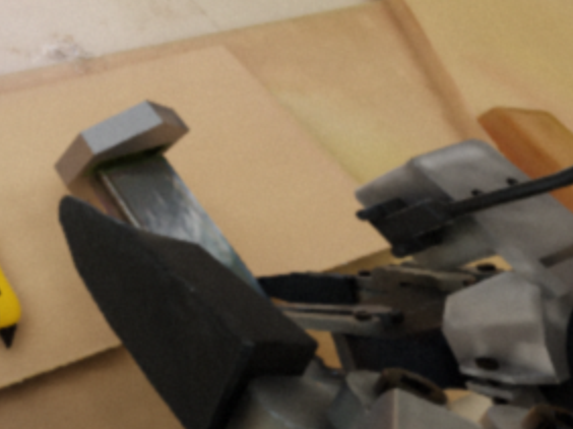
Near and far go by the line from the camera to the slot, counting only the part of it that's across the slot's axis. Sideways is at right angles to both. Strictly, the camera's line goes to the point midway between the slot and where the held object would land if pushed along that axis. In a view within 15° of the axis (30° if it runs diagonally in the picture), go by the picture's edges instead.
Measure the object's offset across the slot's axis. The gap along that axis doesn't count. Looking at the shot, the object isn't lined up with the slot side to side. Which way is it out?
Left
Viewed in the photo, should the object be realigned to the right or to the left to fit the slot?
Right
